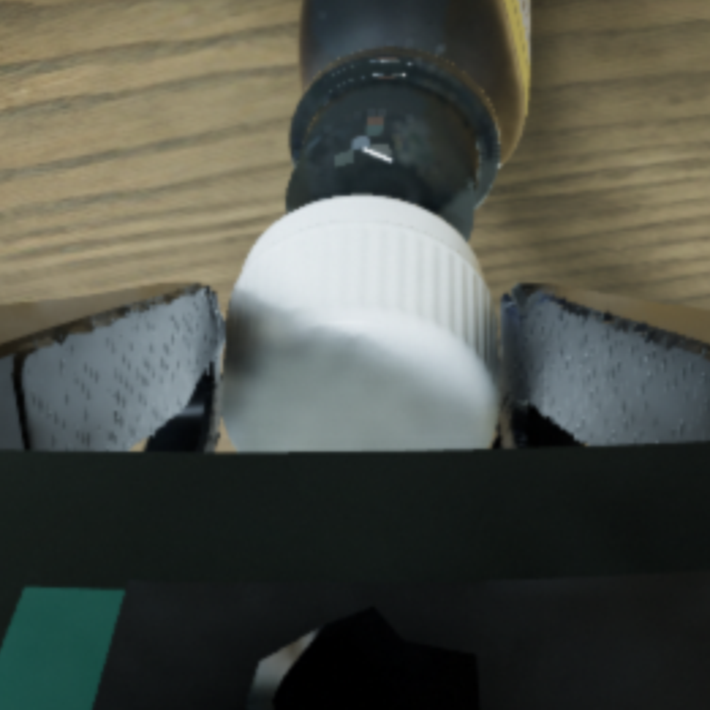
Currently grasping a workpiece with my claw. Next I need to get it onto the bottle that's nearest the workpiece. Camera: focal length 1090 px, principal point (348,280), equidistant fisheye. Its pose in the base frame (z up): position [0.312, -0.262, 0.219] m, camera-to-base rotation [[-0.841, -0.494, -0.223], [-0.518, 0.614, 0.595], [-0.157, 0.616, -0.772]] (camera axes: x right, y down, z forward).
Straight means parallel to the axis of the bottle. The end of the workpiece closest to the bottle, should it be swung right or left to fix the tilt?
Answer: It should be swung right.

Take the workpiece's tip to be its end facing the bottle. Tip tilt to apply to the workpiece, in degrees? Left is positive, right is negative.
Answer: -7°

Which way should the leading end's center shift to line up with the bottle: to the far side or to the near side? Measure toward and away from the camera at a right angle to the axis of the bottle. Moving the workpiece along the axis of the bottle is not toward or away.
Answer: Near side

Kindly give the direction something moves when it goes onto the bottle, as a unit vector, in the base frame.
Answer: [0.00, 0.00, -1.00]

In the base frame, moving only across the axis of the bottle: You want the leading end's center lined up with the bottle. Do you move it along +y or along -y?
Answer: -y

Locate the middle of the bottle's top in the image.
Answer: (378,213)

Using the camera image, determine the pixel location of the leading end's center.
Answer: (362,294)

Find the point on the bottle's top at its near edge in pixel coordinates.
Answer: (397,133)

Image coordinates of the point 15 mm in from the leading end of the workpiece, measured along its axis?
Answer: (360,382)

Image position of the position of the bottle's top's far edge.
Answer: (361,285)

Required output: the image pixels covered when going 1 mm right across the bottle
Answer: 7.9

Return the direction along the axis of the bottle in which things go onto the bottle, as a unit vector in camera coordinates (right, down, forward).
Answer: [0.16, -0.62, 0.77]

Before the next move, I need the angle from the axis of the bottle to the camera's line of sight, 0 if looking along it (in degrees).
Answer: 36

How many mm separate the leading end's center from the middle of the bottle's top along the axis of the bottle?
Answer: 13 mm

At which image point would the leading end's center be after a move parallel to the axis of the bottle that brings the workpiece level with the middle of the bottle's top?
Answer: (377,228)

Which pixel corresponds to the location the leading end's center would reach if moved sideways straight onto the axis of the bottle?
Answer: (363,278)

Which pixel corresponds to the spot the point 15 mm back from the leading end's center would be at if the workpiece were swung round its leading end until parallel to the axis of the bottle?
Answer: (341,381)

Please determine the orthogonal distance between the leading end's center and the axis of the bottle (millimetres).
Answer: 2
